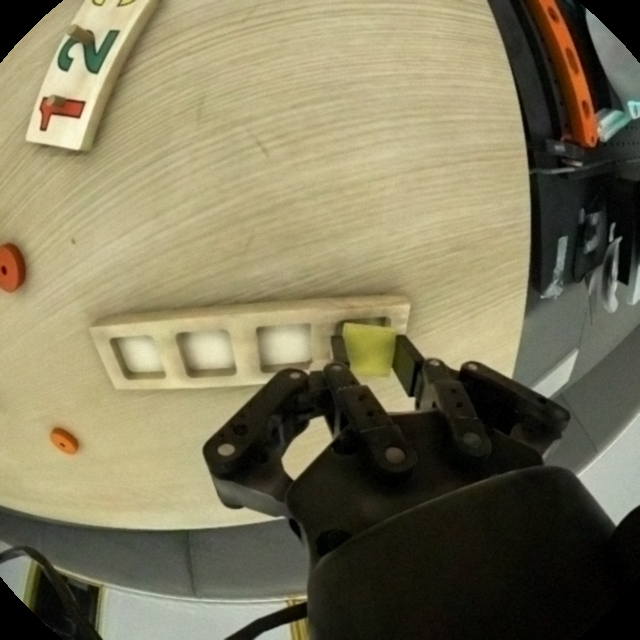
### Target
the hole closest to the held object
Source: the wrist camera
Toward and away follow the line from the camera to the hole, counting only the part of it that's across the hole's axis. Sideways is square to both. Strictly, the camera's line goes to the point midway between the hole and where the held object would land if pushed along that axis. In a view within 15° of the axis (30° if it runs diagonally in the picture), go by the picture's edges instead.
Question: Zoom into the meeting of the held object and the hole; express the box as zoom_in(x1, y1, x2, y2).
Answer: zoom_in(310, 290, 410, 390)
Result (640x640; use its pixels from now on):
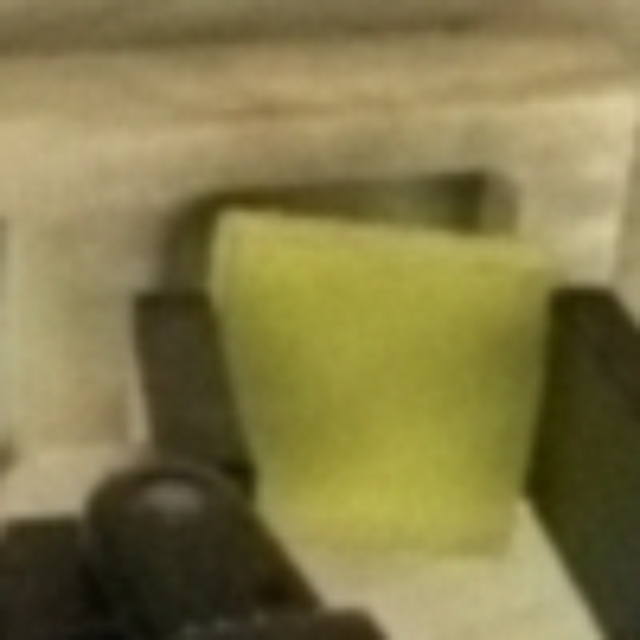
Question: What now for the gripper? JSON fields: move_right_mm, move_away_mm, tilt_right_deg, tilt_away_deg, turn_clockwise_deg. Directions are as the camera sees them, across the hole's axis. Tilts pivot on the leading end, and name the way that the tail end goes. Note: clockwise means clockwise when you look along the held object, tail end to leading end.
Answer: {"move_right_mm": 0.5, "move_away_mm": 2.3, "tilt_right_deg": -2, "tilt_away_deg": 17, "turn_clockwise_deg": -8}
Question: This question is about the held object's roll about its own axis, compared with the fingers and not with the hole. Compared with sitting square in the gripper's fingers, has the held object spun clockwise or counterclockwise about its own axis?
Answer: Clockwise
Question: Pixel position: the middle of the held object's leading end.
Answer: [355, 369]
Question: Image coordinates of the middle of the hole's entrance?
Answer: [343, 335]
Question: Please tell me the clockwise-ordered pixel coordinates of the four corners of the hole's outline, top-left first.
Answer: [179, 193], [526, 166], [481, 456], [166, 493]
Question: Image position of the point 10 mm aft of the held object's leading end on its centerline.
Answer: [377, 403]
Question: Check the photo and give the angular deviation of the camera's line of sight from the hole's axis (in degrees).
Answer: 38.2°
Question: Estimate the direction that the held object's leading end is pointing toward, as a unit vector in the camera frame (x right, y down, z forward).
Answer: [-0.05, -0.22, 0.97]
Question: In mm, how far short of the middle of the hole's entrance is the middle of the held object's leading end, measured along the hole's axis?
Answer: 8.6 mm
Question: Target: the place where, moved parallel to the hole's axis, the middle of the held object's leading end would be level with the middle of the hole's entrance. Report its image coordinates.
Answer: [330, 321]
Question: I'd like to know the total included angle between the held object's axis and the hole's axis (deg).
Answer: 17.5°
